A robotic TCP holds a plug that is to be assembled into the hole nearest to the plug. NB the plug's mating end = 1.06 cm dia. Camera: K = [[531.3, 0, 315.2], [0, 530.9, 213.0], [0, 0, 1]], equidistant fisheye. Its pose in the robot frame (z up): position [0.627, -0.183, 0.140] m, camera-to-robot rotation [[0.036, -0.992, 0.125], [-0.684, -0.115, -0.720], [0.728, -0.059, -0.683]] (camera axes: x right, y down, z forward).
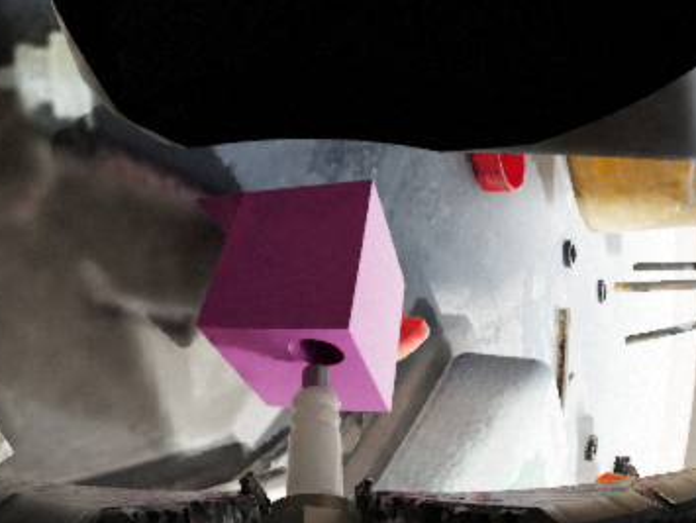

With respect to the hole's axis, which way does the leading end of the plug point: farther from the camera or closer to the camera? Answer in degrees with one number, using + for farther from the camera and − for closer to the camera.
+9
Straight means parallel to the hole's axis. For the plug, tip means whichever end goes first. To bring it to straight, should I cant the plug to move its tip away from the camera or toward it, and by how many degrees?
Tip toward the camera, 9°
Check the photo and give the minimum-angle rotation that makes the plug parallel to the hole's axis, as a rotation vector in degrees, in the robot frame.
[-6, -11, 1]
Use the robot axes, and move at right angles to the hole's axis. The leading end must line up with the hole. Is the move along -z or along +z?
+z
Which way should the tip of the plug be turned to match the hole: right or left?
Right
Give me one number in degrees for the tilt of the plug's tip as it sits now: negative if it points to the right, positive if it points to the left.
+9°
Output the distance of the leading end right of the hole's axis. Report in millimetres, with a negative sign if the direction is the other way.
+0.5
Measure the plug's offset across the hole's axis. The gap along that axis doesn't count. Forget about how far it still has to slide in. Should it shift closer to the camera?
Yes
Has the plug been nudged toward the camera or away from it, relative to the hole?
Away from it
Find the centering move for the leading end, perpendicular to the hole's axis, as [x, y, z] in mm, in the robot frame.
[2.6, 2.8, 2.3]
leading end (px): (315, 369)
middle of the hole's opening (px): (316, 353)
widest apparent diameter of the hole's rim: 56 px
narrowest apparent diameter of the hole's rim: 25 px
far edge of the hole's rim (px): (314, 364)
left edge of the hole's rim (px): (288, 347)
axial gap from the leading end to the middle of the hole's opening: 1.9 mm
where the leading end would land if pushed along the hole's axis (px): (317, 362)
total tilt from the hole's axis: 13 degrees
